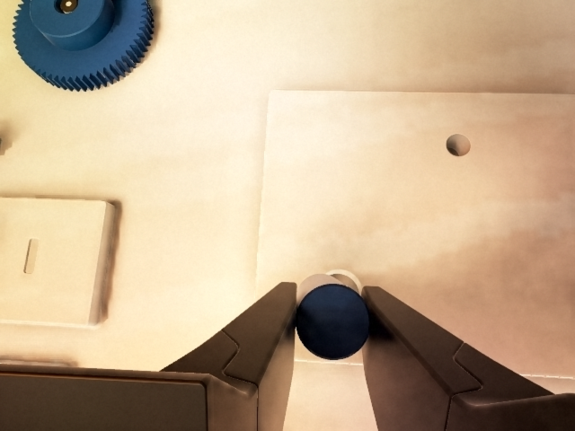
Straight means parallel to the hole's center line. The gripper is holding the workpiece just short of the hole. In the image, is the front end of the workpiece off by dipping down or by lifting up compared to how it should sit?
up
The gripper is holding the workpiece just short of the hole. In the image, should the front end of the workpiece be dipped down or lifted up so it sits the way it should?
down
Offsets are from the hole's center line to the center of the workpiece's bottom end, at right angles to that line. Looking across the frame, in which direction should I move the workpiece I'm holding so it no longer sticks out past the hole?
To the right.
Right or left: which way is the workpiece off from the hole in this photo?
It's off to the left.
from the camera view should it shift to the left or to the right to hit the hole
to the right
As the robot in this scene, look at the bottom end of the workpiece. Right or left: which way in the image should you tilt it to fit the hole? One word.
right
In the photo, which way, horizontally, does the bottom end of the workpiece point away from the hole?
Left
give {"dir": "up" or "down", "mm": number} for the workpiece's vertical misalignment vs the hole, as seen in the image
{"dir": "down", "mm": 2.9}
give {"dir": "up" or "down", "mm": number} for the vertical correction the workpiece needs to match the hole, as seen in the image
{"dir": "up", "mm": 2.9}
